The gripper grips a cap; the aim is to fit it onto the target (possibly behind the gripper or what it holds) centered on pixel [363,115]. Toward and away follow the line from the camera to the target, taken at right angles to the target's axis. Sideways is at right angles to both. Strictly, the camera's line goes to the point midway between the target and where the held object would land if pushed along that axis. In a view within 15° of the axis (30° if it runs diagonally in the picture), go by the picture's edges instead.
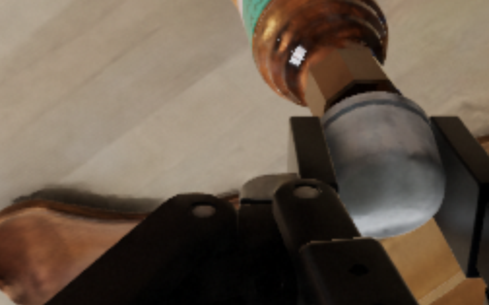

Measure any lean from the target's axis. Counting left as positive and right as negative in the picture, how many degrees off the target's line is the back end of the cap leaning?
10°
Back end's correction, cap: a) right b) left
a
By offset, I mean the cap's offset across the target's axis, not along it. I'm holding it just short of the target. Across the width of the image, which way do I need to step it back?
To the right.
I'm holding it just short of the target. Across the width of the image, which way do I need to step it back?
To the right.
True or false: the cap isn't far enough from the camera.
True
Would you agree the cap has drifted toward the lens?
Yes
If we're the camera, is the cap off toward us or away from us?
toward us
